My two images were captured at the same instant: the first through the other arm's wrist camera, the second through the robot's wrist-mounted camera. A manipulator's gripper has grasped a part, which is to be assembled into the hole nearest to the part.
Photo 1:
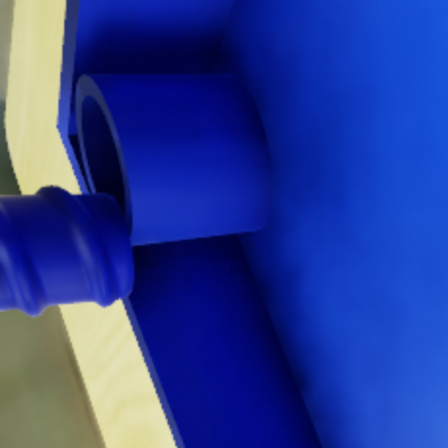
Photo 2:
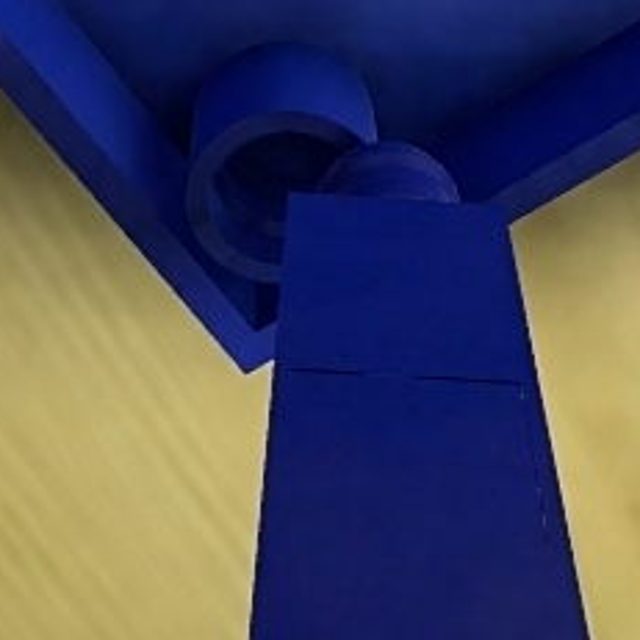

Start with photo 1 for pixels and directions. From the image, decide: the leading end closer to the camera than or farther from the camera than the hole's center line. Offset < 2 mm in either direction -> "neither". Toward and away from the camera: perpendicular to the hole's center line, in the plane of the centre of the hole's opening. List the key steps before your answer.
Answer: Photo 1: leading end at (117,246), hole at (103,163)
Photo 2: leading end at (385,195), hole at (286,199)
Let g be the gap along the axis, d the offset away from photo 1's camera, and s the offset downward in photo 1
s ≈ 15.7 mm
In photo 1 it looks 0.7 mm out along the axis: 0.98 g + 0.21 d - 0.01 s = 0.7
In photo 2 it looks 0.0 mm out along the axis: 0.53 g + 0.85 d - 0.04 s = 0.0
Solving: g = 0.8 mm, d = 0.2 mm
Answer: neither
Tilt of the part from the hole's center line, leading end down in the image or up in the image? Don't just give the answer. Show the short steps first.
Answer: Leading end at (117,246)
10 mm back along its center line: (56,250)
If it were straight, that would be at (57,254)
The difference has a component of 3.8 px up in the image
At about 5.58 px/mm, that's 3.8 / 5.58 = 0.7 mm
Its tail end leans asin(0.7 / 10) = 4° that way, so its leading end points down in the image
Answer: down
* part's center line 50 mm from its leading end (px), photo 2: (394,413)
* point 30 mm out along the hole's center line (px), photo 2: (290,317)
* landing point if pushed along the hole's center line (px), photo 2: (385,192)
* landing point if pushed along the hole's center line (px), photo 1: (122,246)
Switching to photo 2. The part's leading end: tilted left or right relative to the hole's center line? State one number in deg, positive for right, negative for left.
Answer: 4
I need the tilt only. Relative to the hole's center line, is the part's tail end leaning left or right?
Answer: left
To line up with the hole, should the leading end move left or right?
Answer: left
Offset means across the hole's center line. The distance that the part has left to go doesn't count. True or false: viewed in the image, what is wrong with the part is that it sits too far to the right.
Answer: True
